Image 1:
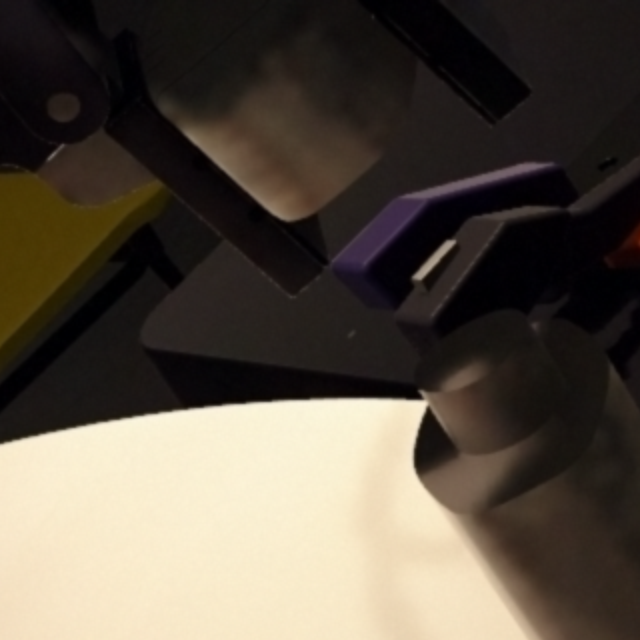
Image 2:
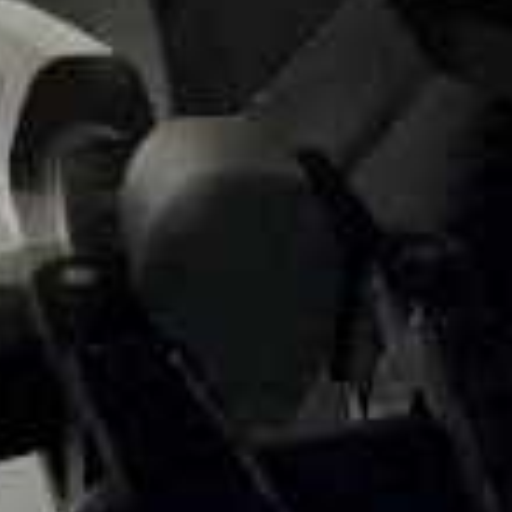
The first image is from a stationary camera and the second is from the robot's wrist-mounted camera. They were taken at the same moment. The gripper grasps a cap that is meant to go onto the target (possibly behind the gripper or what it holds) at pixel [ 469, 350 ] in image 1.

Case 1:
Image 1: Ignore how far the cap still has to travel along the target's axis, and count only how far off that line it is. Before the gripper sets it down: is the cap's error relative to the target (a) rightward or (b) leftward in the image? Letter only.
a

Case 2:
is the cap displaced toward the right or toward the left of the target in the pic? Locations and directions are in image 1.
toward the right

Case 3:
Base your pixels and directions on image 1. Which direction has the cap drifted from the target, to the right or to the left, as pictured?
It has drifted to the right.

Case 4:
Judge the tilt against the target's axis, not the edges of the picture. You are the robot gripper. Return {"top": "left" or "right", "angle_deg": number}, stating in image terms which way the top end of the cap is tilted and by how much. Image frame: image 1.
{"top": "left", "angle_deg": 12.9}

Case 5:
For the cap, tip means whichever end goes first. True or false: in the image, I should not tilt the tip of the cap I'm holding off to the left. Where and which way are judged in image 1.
False

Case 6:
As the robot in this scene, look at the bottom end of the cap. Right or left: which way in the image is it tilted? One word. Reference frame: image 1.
right

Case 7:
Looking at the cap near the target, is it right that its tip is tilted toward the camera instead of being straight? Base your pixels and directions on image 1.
No

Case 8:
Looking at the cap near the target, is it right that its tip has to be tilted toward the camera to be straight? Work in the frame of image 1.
Yes

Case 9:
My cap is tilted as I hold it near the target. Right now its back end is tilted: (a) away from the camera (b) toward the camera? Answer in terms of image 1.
b
